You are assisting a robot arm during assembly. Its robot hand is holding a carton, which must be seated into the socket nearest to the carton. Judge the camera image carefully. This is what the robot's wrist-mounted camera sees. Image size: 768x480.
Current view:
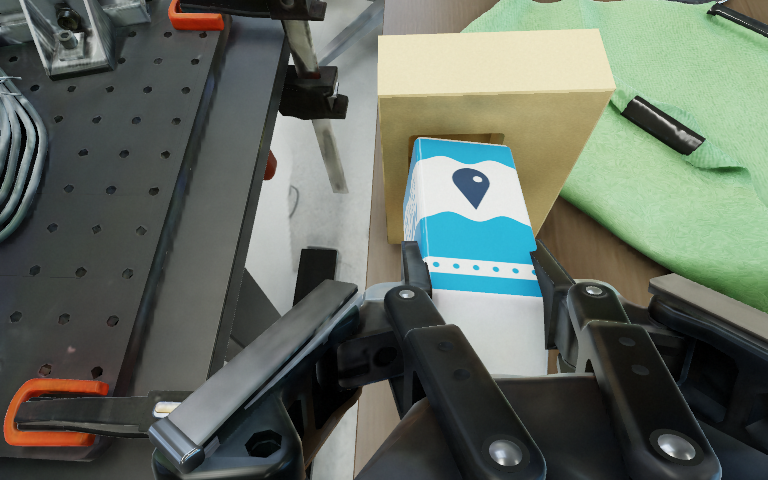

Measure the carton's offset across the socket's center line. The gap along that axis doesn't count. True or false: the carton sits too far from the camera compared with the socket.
False
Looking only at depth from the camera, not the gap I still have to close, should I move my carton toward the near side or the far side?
Toward the far side.
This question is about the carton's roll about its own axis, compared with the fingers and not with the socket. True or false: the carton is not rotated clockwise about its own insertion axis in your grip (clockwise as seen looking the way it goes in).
False
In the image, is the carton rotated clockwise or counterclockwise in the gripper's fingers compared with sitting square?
clockwise
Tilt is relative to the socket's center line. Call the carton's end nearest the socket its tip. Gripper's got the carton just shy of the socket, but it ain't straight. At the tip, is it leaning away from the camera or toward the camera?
Away
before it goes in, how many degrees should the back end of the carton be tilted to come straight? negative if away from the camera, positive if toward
-15°
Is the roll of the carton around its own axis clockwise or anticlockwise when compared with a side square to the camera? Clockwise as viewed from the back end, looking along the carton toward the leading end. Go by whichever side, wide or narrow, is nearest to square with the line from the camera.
Clockwise
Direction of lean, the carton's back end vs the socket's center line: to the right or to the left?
Right
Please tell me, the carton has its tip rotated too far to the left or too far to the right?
Too far to the left.
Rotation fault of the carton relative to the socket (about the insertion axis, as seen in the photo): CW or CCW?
CW
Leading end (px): (452, 175)
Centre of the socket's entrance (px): (452, 163)
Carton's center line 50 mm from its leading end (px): (465, 266)
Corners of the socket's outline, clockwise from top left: (408, 135), (506, 132), (490, 186), (407, 188)
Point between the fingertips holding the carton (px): (468, 262)
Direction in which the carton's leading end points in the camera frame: [0.01, -0.75, 0.67]
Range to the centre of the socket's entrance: 21.8 cm
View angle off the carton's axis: 41 deg
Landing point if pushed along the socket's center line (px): (451, 157)
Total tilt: 15 deg
